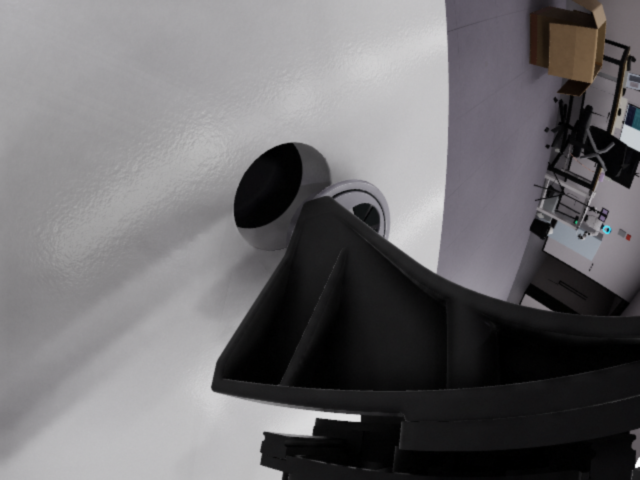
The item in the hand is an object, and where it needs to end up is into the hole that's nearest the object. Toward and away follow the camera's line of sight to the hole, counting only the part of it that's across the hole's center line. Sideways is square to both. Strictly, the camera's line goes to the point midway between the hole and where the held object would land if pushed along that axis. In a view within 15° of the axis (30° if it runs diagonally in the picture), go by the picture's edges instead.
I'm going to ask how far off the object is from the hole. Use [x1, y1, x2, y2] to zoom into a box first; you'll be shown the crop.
[220, 100, 450, 330]
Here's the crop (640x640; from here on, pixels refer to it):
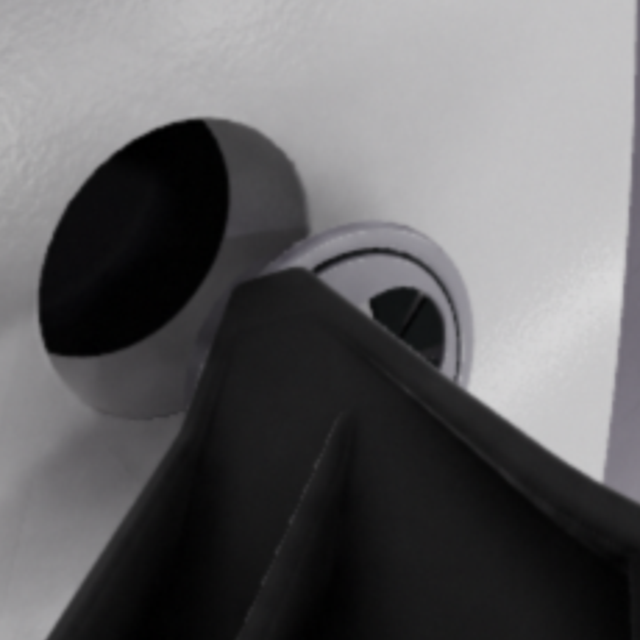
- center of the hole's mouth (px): (185, 275)
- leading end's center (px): (298, 368)
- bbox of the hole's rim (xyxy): [39, 118, 310, 417]
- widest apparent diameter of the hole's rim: 321 px
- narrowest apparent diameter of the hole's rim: 242 px
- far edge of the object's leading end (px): (371, 416)
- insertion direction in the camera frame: [-0.62, -0.45, 0.64]
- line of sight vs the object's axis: 43.5 deg
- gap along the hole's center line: 8.2 mm
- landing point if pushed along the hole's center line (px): (270, 349)
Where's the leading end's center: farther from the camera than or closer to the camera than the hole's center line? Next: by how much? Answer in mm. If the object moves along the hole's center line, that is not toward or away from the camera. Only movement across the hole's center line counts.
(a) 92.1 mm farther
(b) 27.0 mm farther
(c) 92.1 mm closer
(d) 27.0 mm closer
b
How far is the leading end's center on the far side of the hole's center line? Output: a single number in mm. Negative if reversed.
27.0
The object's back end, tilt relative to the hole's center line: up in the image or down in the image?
up
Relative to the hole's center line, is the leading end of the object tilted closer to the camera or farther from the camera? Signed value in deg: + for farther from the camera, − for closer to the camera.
6.9
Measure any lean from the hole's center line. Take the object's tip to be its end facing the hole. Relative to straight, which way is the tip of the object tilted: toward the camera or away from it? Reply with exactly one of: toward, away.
away
